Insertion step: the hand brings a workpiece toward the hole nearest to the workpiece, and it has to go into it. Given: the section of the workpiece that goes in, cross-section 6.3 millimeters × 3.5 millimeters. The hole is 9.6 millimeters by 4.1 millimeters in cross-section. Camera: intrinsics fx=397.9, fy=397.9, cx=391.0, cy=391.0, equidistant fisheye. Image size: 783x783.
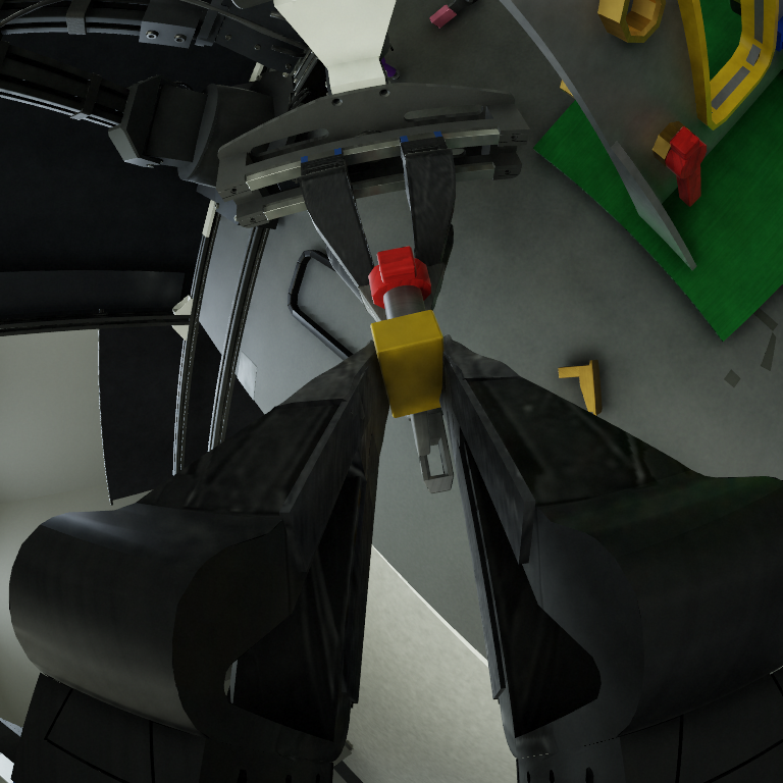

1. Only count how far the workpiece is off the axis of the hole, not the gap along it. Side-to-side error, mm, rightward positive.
-3.2 mm

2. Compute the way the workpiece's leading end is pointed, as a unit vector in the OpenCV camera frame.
[0.13, 0.57, 0.81]

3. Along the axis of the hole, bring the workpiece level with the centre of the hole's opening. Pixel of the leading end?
(423, 451)

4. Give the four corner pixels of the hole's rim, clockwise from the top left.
(423, 442), (439, 439), (446, 474), (430, 477)

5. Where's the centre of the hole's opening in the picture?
(434, 458)

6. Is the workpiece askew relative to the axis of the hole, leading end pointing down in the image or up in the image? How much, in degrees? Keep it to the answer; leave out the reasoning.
19.9 degrees down

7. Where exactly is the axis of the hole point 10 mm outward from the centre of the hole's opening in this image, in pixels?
(435, 455)

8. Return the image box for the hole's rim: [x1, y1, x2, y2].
[423, 439, 446, 477]

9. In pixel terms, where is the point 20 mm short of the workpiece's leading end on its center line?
(418, 411)

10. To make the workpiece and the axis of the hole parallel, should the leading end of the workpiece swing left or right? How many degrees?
2.3 degrees left

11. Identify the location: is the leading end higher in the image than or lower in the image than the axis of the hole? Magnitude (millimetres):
2.2 mm higher

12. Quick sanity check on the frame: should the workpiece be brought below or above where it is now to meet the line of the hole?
Below

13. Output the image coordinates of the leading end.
(423, 449)

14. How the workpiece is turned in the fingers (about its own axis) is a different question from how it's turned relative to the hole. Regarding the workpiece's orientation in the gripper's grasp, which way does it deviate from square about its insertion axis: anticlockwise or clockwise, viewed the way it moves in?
Anticlockwise

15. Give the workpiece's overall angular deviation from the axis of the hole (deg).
20.0
